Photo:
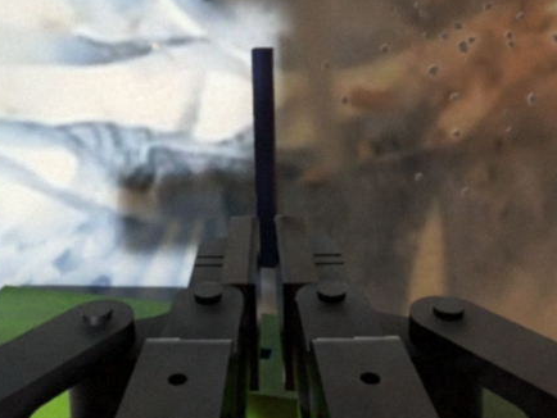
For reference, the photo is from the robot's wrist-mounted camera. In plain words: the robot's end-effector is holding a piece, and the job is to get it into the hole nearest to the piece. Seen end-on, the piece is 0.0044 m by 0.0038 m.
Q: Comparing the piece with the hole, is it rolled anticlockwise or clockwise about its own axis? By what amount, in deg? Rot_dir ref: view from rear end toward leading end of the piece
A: Unclear from this view: somewhere between 14° clockwise and 15° anticlockwise. I'd look again from closer, or from another side.

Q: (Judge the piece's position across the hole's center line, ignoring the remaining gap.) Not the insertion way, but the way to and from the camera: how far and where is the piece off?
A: 3 mm too close to the camera

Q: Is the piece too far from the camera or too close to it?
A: Too close to the camera, by 3 mm.

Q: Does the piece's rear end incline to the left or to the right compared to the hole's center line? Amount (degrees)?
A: Left, 1°

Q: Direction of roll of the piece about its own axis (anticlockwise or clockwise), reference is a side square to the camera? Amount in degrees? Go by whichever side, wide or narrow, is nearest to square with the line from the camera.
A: Unclear from this view: somewhere between 30° clockwise and 1° clockwise. I'd look again from closer, or from another side.

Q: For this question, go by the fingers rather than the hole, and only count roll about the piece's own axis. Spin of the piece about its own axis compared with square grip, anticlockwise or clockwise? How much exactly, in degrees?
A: Can't tell exactly from this view: probably between 18° clockwise and 12° anticlockwise. I'd look again from closer, or from another side.

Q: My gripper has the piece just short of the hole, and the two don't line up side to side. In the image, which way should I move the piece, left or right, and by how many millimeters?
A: Left, 2 mm

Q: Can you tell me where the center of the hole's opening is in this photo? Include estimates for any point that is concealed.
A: (260, 353)

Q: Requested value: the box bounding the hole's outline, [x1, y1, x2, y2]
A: [248, 346, 272, 359]

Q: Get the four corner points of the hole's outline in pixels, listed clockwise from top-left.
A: (252, 346), (272, 349), (269, 359), (248, 357)

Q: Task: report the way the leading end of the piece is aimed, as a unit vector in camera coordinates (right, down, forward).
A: [0.04, 0.98, 0.20]

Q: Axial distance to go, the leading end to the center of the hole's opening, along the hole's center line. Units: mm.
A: 25 mm

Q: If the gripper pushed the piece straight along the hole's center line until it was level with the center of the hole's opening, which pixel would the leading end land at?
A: (269, 359)
